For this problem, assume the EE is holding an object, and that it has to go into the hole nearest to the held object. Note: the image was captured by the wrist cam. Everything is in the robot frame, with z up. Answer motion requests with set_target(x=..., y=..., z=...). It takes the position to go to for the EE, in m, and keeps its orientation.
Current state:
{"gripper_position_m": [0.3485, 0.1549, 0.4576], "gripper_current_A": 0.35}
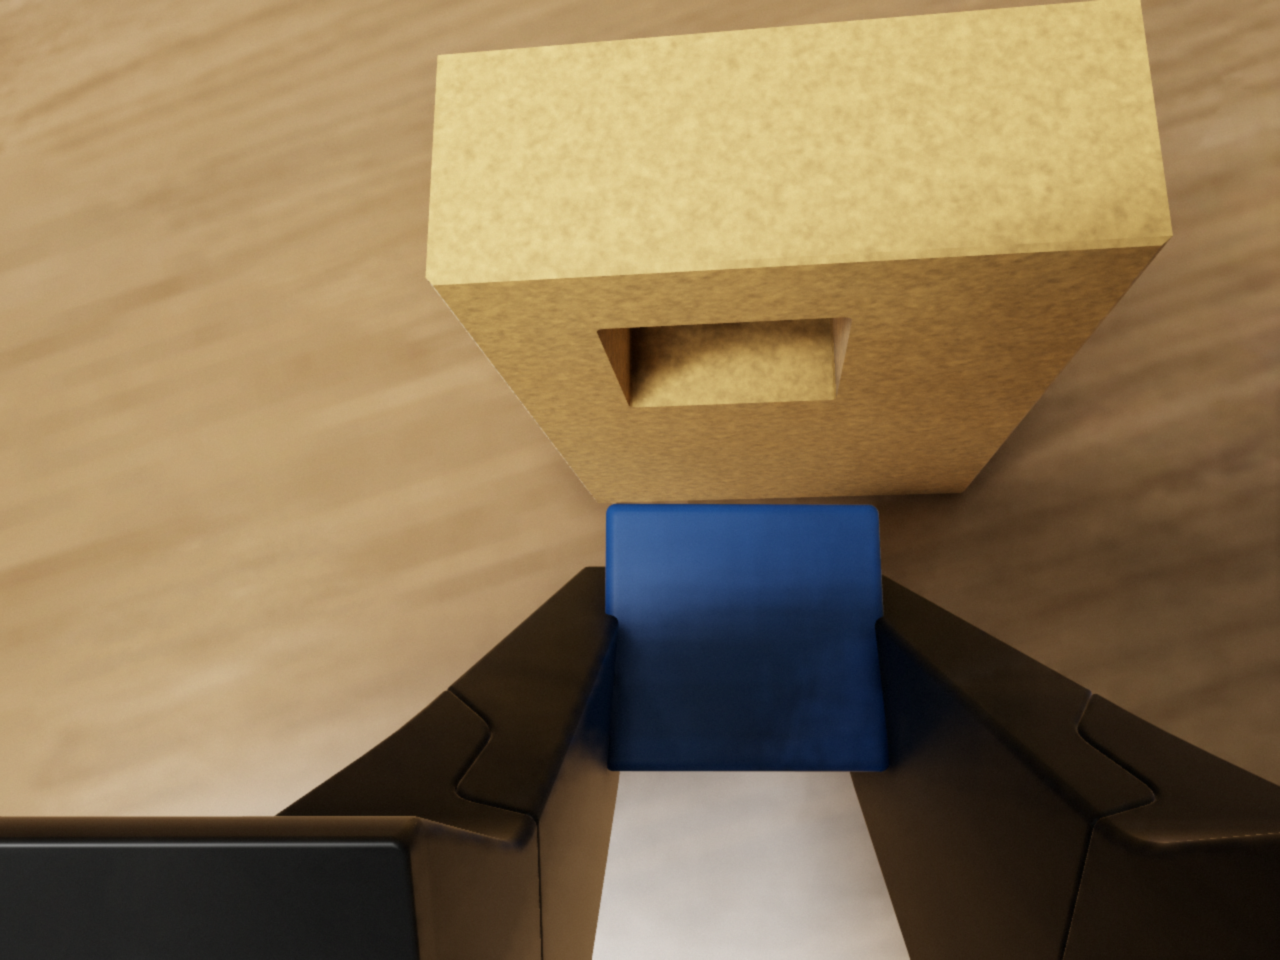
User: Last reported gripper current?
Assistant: 0.35 A
